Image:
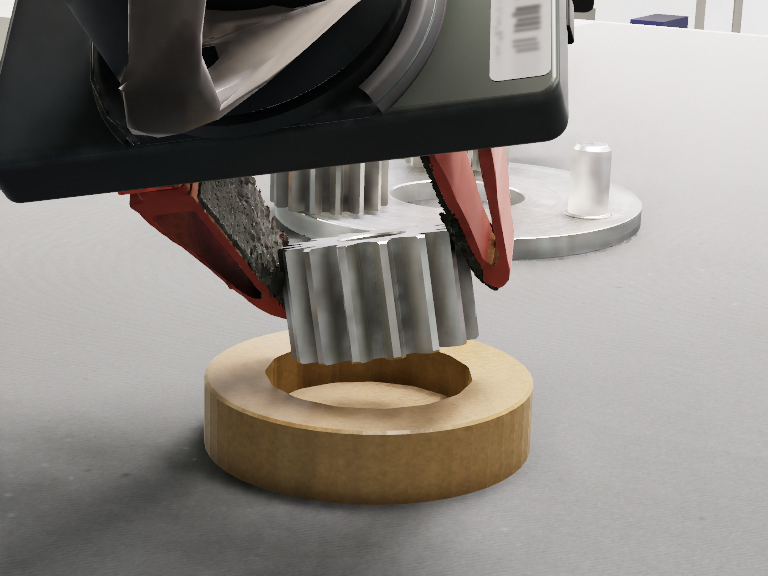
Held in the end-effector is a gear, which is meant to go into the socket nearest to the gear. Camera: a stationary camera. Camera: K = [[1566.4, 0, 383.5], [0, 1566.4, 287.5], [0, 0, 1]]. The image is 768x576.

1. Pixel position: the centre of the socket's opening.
(369, 372)

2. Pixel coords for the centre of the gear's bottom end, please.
(386, 347)

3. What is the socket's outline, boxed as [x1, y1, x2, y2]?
[265, 341, 472, 408]

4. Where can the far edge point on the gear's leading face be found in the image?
(388, 334)

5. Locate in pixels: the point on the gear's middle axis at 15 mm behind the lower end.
(377, 281)

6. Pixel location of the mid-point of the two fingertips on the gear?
(384, 295)

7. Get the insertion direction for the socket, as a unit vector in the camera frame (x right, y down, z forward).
[-0.03, 0.96, 0.27]

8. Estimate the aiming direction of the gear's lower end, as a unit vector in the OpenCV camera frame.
[0.13, 0.99, 0.10]

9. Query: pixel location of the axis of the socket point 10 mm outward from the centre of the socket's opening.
(370, 331)

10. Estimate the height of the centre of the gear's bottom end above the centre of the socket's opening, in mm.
9

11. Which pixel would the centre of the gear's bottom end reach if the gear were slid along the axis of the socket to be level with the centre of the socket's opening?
(384, 384)

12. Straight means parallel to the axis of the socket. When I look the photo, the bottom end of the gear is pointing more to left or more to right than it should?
right

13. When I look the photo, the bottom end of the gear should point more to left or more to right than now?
left

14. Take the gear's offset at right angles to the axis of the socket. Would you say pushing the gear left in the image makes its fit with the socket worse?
No

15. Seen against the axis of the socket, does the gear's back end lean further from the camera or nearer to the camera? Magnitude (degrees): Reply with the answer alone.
10° further

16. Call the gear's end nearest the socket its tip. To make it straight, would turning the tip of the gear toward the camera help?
No

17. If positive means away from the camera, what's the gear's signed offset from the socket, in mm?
-8 mm
